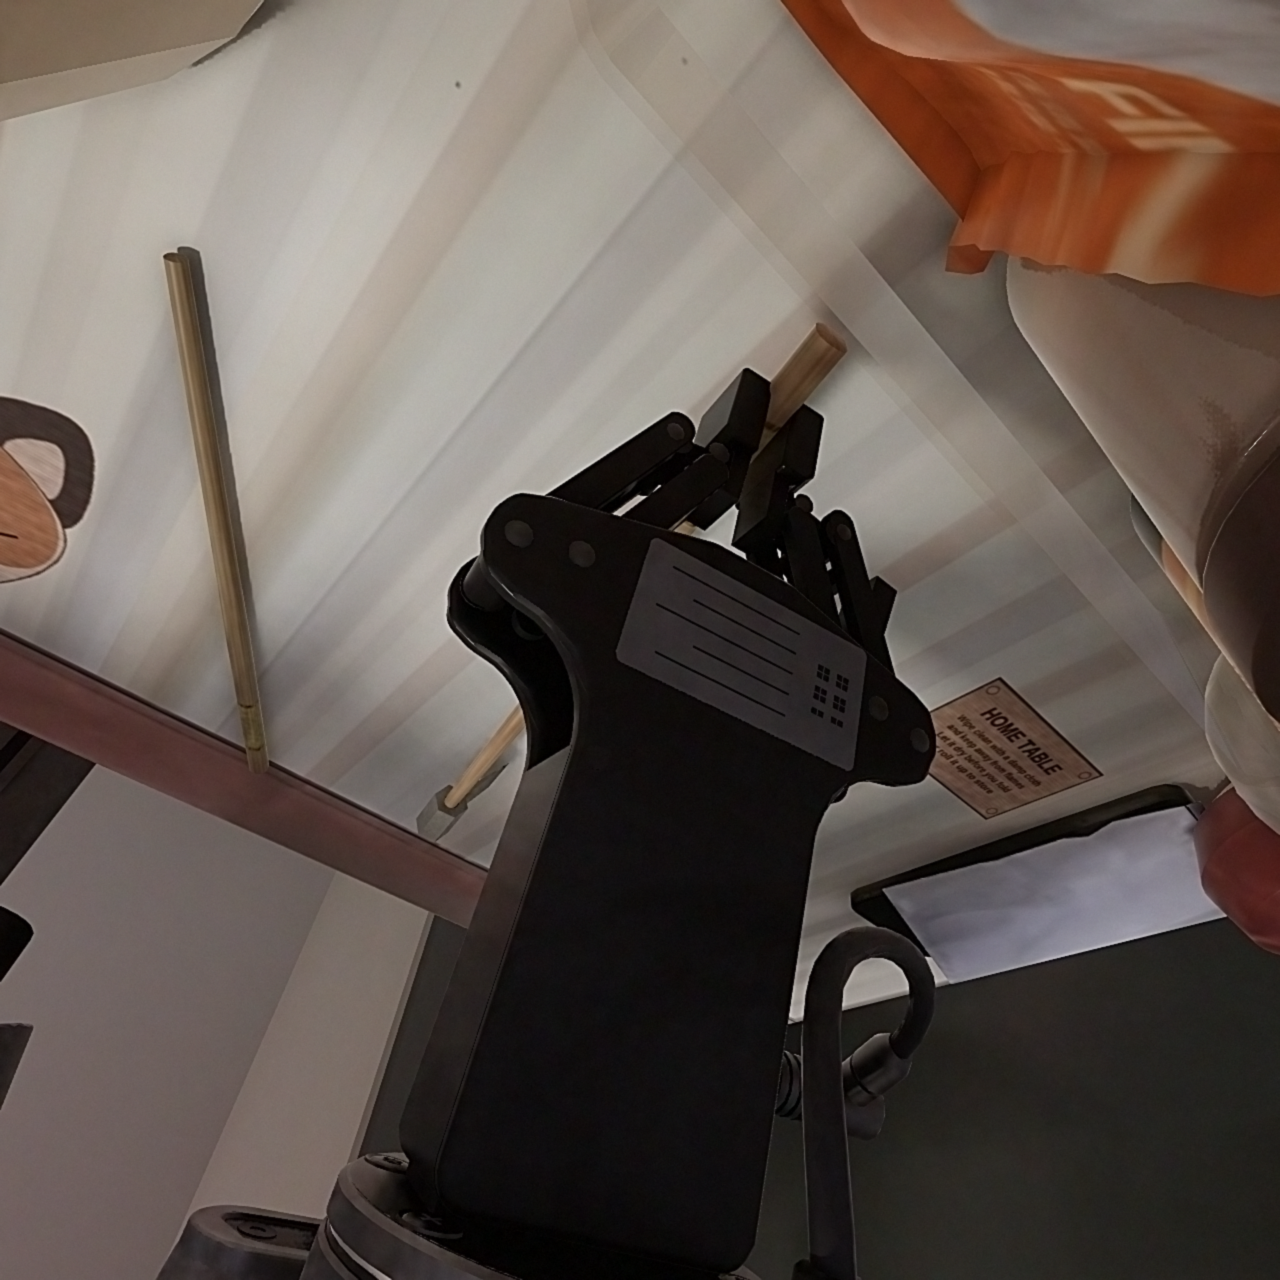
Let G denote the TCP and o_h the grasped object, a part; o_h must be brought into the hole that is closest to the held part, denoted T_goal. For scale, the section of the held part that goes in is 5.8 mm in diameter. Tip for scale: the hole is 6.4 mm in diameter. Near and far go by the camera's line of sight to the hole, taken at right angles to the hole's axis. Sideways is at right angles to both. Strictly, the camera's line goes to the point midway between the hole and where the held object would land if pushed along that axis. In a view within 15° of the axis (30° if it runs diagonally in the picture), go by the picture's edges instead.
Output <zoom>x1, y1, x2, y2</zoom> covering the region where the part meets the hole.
<zoom>400, 750, 500, 850</zoom>
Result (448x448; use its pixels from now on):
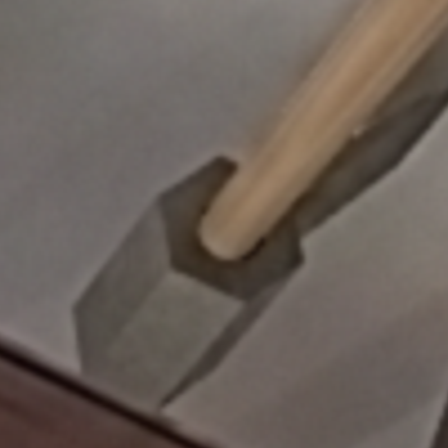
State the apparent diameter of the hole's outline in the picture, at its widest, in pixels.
69
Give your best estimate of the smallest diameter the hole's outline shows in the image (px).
60
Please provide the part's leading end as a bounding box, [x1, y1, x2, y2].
[197, 204, 256, 260]
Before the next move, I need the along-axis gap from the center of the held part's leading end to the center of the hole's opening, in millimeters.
1.4
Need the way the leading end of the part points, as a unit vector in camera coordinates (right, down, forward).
[-0.49, 0.54, 0.68]
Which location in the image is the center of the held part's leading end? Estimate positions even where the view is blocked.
[227, 232]
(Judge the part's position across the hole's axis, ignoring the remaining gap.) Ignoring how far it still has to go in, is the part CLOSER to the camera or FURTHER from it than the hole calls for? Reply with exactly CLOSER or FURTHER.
CLOSER
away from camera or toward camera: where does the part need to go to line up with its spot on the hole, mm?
away from camera, 1.5 mm
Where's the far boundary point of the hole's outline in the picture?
[251, 204]
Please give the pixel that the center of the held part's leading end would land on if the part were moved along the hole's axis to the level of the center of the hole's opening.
[222, 238]
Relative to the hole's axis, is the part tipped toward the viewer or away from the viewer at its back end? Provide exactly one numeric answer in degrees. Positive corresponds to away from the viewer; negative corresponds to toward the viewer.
-4
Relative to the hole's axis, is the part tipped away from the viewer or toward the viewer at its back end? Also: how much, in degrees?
4° toward
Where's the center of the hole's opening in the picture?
[232, 228]
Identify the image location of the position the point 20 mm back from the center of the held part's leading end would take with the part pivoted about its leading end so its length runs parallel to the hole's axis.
[305, 134]
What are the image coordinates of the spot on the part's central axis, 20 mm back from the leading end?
[298, 146]
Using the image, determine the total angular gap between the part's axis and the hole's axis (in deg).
4
